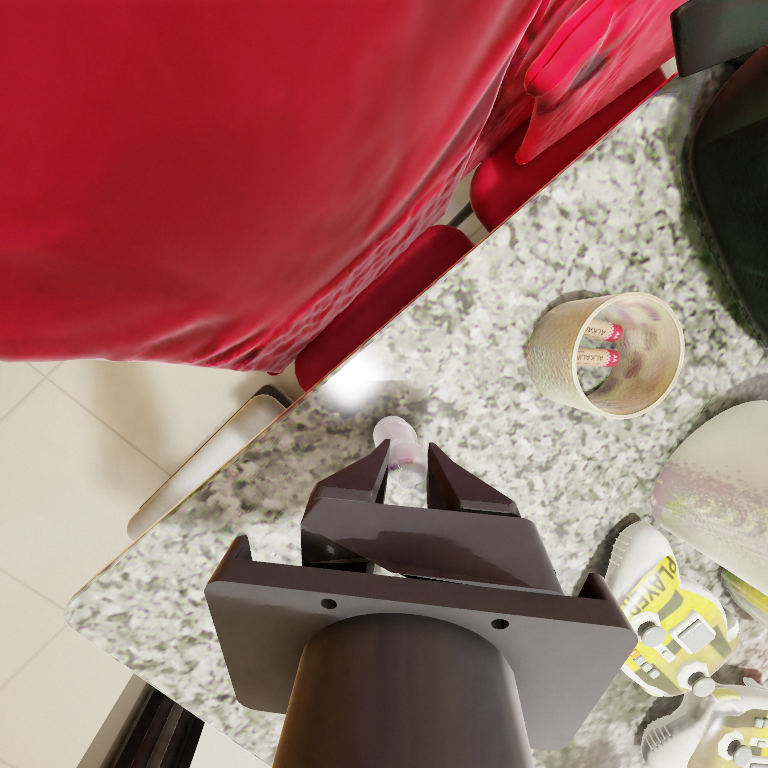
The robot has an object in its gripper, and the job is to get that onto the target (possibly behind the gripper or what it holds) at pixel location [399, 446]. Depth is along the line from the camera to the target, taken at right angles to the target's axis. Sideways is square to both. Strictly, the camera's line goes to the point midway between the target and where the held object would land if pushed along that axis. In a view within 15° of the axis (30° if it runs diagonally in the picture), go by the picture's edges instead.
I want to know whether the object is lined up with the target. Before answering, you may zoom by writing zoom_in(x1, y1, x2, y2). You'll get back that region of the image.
zoom_in(350, 410, 450, 510)
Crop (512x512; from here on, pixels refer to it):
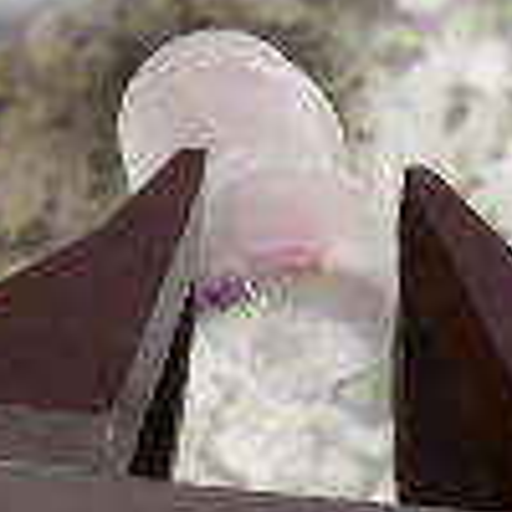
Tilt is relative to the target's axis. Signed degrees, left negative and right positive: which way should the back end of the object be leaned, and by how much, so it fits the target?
+25°
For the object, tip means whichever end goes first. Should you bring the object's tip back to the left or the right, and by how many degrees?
The left, 25°
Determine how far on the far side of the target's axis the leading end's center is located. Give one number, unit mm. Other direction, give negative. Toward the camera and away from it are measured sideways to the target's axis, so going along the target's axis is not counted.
-5
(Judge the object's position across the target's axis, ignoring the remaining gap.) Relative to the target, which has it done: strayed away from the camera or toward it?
toward
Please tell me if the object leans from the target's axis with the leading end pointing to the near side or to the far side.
near side
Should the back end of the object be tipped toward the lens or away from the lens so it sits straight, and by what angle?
Toward the lens, 20°
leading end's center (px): (297, 229)
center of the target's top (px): (251, 188)
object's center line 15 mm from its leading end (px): (294, 340)
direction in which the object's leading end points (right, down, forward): [0.08, -0.60, 0.80]
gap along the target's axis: 28 mm
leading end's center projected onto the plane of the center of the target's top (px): (249, 150)
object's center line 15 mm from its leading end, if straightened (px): (329, 282)
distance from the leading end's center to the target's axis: 5 mm
